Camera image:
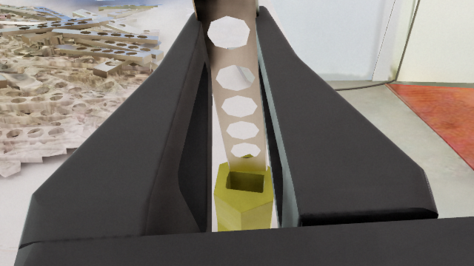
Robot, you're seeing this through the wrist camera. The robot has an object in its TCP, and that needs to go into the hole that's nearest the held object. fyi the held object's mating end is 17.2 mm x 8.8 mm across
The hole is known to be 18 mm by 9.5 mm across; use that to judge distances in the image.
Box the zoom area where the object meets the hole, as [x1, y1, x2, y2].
[180, 80, 330, 230]
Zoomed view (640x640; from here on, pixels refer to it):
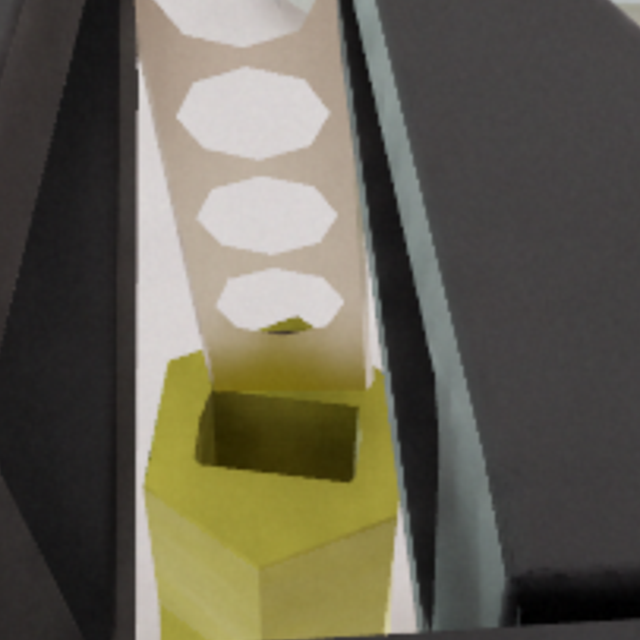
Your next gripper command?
Tilt the object's rear end 4° right, pivoting on its leading end. Twist it 6° clockwise, as seen from its rear end. Shift the object 1.4 mm left and 3.5 mm toward the camera. Then guide it straight in.
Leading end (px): (292, 362)
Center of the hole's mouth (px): (279, 435)
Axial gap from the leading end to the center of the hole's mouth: 9.7 mm
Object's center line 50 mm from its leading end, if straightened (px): (296, 52)
